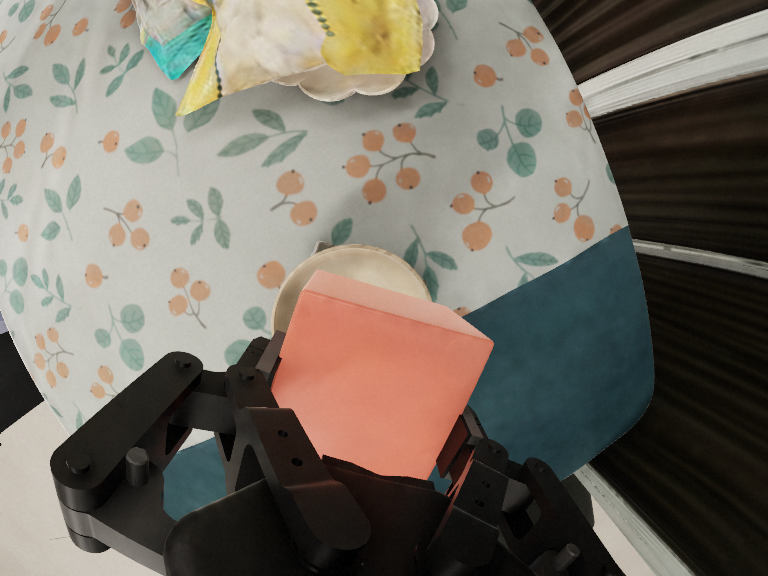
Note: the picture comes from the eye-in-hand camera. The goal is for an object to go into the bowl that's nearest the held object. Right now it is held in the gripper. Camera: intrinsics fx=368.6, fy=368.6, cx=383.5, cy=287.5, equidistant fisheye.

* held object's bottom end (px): [358, 352]
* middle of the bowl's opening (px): [354, 328]
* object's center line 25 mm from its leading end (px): [360, 369]
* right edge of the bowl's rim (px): [432, 315]
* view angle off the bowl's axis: 17°
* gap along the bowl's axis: 64 mm
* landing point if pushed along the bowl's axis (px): [353, 320]

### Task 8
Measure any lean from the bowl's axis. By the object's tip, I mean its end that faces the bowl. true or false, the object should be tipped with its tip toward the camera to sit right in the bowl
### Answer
true

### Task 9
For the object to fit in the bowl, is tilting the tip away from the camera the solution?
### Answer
No

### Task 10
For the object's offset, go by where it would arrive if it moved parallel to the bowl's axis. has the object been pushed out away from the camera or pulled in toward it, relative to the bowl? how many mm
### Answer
pulled in toward the camera, 6 mm

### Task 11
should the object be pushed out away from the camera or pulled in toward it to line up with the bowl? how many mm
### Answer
pushed out away from the camera, 6 mm
